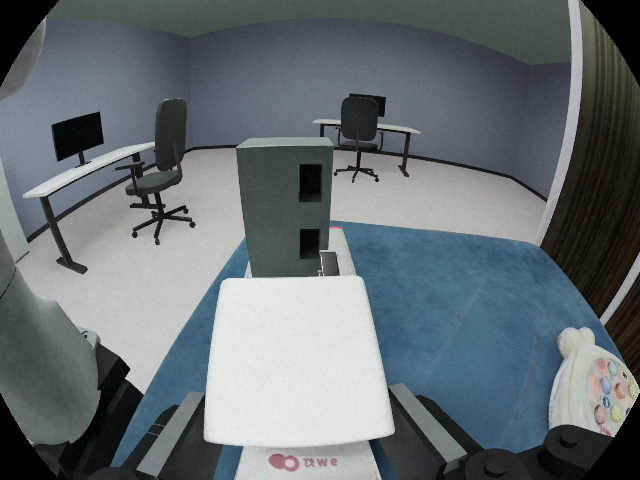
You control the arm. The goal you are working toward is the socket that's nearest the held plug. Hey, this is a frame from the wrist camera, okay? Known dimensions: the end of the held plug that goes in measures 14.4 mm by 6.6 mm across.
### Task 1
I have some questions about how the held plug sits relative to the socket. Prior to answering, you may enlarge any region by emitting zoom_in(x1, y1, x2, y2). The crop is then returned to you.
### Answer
zoom_in(140, 150, 440, 450)
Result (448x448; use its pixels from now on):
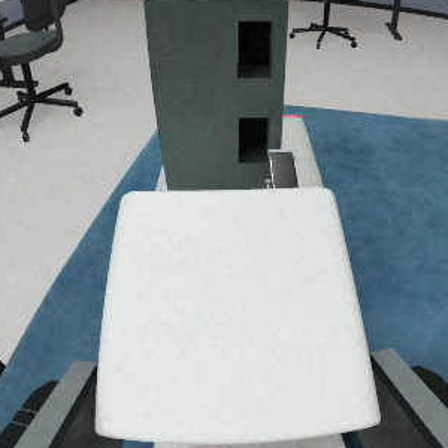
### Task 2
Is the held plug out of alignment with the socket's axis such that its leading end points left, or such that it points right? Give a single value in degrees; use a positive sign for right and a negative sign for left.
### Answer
-1
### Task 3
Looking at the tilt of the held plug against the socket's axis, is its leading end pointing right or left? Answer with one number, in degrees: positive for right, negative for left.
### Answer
-1
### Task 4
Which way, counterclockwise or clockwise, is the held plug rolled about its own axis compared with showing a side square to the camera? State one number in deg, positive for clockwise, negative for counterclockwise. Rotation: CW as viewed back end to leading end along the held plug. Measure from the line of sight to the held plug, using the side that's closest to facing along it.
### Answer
9
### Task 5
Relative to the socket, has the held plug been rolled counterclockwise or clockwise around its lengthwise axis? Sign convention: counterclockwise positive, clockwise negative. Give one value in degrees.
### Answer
-1
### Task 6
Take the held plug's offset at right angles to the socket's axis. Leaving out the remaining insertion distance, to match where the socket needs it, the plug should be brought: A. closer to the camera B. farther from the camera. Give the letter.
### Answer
B
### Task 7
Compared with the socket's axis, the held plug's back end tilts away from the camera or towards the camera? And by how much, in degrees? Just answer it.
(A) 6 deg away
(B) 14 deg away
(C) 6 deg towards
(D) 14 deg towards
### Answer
B
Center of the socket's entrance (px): [253, 141]
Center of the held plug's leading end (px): [277, 165]
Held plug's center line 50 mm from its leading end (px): [301, 348]
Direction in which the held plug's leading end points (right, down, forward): [-0.09, -0.71, 0.70]
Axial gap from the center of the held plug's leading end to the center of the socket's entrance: 26.1 mm
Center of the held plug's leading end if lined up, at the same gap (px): [255, 189]
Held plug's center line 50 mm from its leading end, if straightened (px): [298, 329]
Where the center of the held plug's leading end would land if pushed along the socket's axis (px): [272, 119]
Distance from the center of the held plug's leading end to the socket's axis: 10.6 mm
